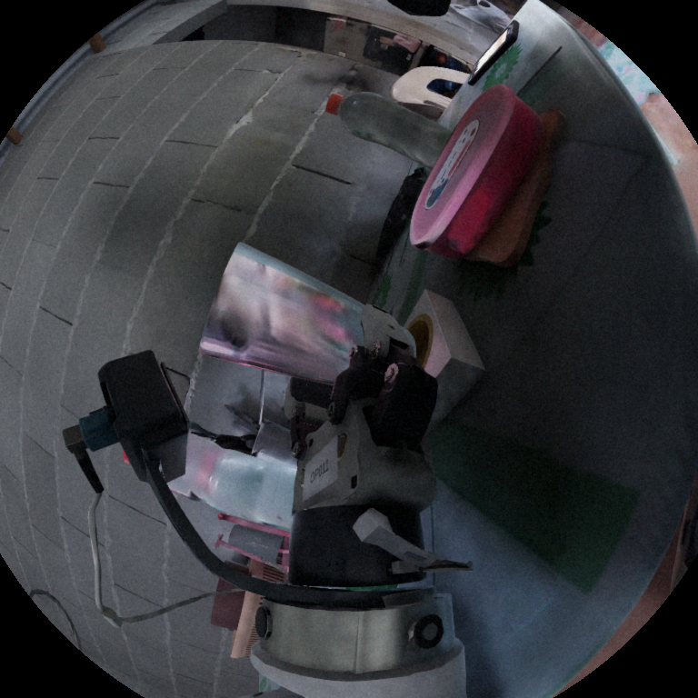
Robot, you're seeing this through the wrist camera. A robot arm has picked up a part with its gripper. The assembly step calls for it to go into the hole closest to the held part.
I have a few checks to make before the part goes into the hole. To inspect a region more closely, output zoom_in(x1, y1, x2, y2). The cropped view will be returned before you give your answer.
zoom_in(220, 240, 510, 530)
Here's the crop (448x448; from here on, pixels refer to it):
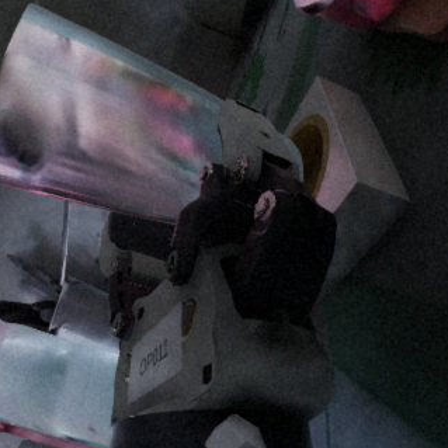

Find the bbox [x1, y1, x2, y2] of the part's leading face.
[236, 138, 304, 238]

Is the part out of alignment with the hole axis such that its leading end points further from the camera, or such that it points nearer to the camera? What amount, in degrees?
Further, 17 degrees

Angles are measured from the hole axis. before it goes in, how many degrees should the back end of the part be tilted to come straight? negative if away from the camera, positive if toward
-17°

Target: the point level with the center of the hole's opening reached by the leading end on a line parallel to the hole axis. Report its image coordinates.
x=289, y=195

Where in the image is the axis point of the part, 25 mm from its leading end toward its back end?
x=227, y=172

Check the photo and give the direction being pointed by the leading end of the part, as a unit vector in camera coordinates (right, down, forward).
[0.84, 0.30, 0.46]

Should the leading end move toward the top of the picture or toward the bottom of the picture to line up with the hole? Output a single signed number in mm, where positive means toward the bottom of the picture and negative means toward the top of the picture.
-9.1

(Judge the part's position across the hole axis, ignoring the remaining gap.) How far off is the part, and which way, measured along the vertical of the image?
9.1 mm toward the bottom

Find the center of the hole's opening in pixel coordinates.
x=293, y=177

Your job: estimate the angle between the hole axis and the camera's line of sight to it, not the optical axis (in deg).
68 degrees

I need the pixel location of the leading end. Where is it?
x=268, y=187

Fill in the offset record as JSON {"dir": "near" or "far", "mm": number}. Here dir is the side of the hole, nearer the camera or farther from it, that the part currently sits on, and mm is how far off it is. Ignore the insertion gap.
{"dir": "near", "mm": 3.8}

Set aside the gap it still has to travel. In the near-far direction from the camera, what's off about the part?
It's too near the camera.

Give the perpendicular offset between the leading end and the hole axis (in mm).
9.9 mm
